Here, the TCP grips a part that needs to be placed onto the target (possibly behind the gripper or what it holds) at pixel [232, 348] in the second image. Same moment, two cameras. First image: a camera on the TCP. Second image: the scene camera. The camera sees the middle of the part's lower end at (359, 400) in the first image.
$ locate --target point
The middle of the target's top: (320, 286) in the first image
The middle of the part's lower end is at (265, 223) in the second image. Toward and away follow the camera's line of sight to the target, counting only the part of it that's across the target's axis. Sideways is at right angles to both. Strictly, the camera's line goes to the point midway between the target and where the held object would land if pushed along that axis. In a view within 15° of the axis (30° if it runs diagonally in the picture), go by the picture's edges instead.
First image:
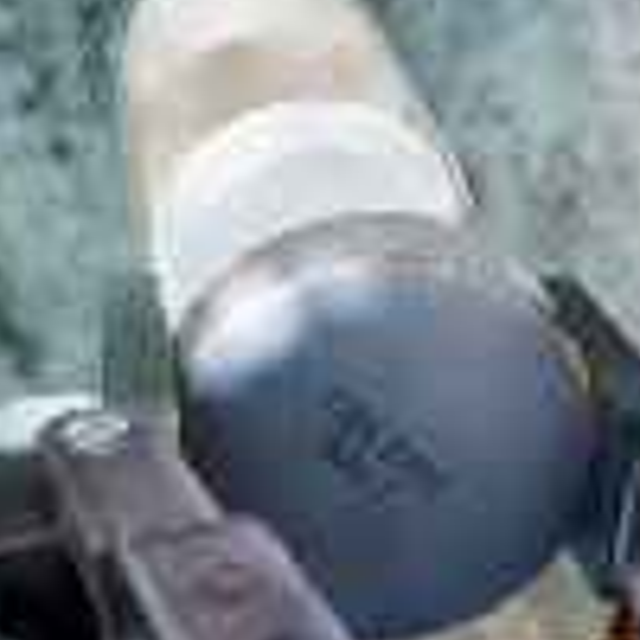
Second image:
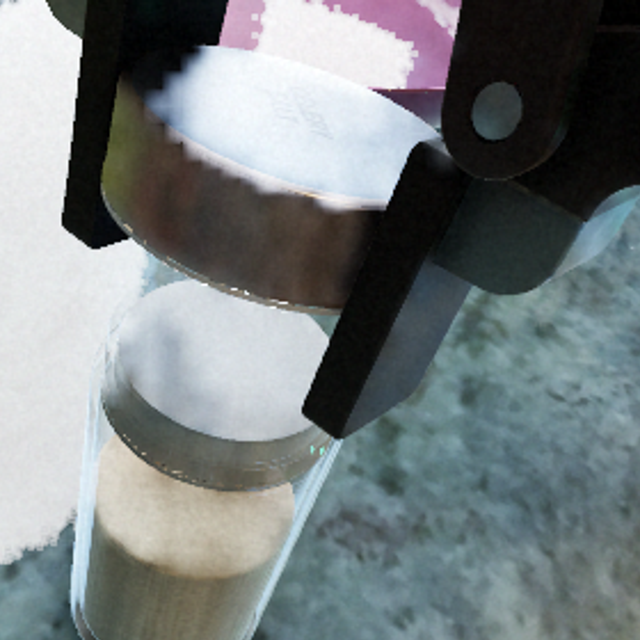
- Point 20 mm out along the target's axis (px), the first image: (352, 379)
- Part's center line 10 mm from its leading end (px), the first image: (375, 443)
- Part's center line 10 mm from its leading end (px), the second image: (288, 151)
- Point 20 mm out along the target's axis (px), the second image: (260, 243)
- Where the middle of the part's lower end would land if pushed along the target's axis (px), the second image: (231, 349)
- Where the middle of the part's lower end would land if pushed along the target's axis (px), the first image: (320, 289)
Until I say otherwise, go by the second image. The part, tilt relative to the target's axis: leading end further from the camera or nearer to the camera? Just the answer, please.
Nearer
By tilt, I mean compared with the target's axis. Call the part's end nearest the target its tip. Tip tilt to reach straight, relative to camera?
9.9° away from the camera.
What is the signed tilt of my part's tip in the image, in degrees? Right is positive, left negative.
-2.5°
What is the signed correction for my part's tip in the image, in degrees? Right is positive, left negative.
2.5°
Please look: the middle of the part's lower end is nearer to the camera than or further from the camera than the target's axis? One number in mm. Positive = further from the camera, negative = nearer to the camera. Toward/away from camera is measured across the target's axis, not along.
-0.4
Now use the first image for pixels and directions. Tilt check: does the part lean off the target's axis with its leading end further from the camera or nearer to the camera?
Further
